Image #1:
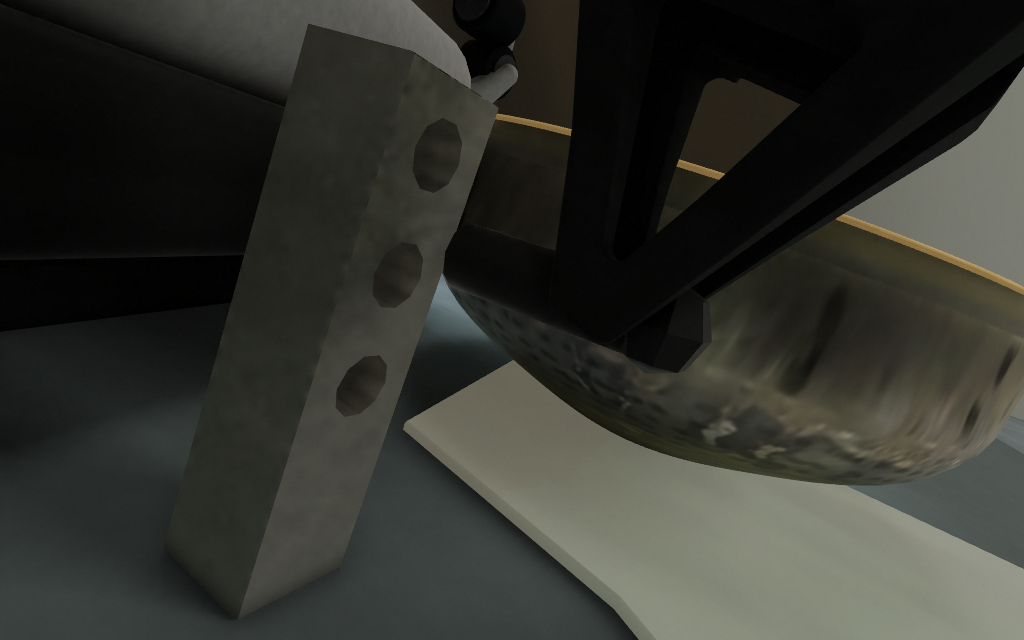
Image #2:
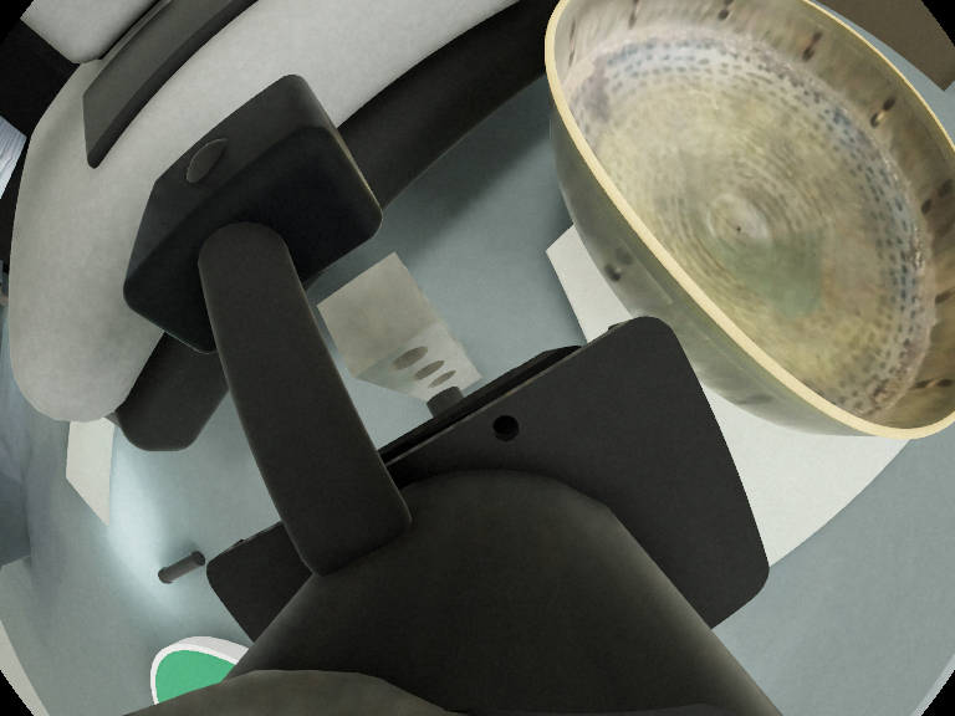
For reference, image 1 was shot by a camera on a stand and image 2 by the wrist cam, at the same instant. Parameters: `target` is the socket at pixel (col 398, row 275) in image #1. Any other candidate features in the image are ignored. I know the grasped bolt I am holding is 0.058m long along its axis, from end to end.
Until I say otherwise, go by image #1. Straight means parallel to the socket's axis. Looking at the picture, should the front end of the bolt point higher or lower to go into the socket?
higher

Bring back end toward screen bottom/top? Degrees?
Toward screen bottom, 3.5°

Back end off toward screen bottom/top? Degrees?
Toward screen top, 3.5°

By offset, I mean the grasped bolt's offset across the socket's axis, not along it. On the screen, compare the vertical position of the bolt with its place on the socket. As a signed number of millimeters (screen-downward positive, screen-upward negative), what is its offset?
-11.1 mm

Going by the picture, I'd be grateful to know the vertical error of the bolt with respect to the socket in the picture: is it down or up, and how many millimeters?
Up, 11.1 mm
